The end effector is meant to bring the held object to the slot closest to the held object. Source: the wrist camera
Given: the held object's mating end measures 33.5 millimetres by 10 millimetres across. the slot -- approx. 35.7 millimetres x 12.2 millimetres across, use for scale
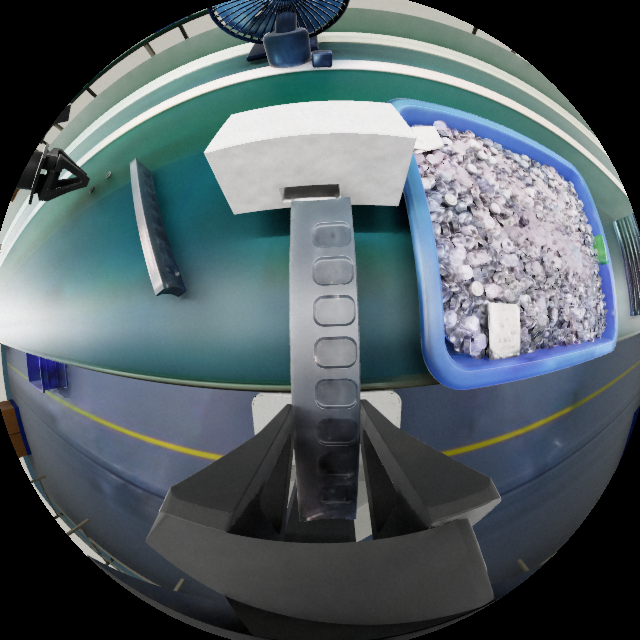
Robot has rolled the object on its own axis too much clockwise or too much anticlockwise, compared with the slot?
anticlockwise

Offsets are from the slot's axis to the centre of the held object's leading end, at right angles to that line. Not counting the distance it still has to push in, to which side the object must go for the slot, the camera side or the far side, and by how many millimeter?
To the camera side, 1.8 mm.

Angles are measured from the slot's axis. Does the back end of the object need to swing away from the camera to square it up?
No

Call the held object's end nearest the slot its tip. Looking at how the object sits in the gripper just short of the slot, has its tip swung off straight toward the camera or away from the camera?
Its tip has swung 13° toward the camera.

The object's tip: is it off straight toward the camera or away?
Toward, by 13°.

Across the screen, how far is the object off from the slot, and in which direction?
6.4 mm to the right

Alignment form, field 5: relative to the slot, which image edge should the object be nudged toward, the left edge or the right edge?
Left edge

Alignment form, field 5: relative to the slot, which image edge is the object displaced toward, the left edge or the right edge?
Right edge

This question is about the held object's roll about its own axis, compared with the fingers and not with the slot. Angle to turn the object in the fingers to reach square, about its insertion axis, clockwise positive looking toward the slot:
+5°

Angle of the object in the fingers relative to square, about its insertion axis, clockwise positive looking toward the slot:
-5°
